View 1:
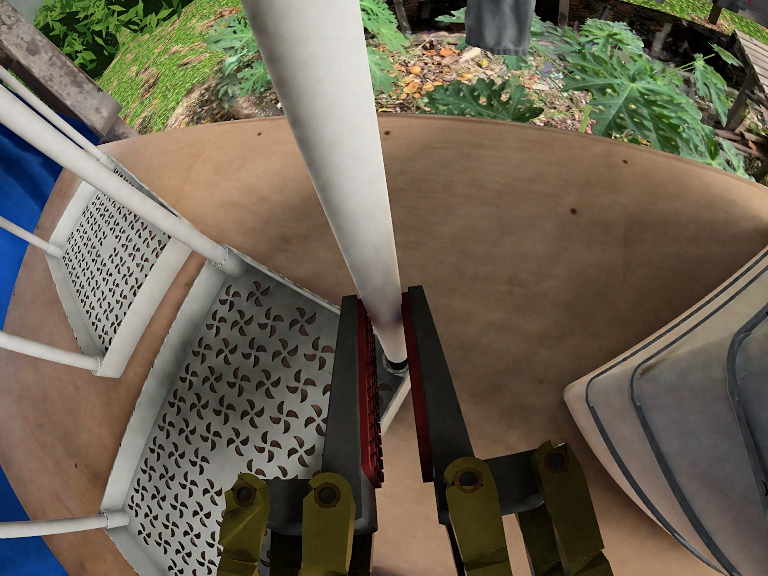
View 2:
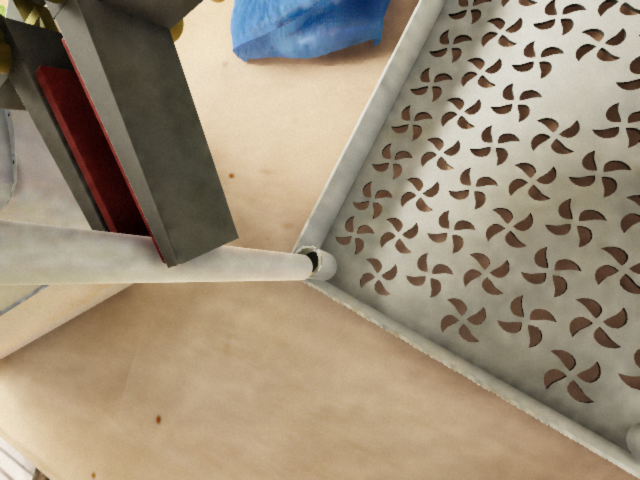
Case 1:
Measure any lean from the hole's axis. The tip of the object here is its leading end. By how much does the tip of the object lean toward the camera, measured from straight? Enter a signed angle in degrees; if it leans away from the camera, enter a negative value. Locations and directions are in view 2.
7.3°

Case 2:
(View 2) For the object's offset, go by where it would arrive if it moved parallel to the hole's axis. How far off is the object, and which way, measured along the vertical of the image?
3.5 mm toward the bottom

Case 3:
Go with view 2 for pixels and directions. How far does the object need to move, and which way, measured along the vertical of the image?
3.5 mm toward the top

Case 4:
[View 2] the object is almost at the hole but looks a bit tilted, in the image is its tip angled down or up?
its tip is angled up.

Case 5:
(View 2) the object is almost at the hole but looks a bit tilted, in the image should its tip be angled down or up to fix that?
its tip should be angled down.

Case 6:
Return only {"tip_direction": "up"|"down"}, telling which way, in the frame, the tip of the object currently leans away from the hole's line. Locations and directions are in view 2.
{"tip_direction": "up"}
